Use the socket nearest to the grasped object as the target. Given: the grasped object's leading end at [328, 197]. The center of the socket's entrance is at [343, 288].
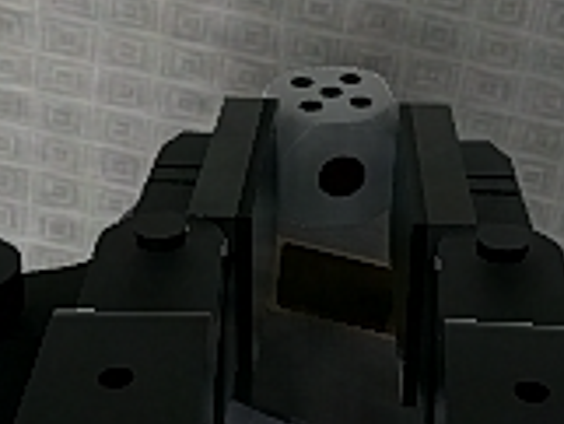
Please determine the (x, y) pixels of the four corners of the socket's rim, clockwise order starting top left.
[282, 240], [404, 271], [410, 339], [275, 306]
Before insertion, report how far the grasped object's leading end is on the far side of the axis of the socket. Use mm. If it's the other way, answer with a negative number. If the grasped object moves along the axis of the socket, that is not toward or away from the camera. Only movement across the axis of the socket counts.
1.4
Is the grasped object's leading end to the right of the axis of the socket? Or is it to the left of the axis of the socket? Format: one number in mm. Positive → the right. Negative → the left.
-5.8
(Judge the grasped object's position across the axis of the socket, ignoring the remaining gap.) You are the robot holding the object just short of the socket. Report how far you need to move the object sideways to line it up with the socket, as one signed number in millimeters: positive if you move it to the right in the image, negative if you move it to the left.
+5.8 mm
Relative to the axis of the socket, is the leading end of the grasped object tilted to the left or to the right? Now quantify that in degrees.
right, 13 degrees
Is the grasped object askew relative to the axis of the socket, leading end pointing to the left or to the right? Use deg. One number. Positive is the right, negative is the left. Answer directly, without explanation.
13
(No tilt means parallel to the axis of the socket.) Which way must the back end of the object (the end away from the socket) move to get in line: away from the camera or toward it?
Away from the camera
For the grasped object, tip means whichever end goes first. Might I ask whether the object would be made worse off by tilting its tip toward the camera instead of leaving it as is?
No
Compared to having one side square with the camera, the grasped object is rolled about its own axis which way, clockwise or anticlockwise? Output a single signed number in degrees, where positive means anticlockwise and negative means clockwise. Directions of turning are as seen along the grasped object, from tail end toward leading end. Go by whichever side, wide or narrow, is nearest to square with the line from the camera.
12
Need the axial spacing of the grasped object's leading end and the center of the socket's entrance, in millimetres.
12.0 mm
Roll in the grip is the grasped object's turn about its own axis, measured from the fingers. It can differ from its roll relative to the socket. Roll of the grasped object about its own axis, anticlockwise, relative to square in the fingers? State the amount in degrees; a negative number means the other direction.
13
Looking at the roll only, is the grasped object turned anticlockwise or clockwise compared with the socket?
anticlockwise
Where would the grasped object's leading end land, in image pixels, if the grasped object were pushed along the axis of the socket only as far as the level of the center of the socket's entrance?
[305, 270]
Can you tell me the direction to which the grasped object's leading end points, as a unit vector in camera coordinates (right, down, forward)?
[-0.02, 0.87, 0.49]
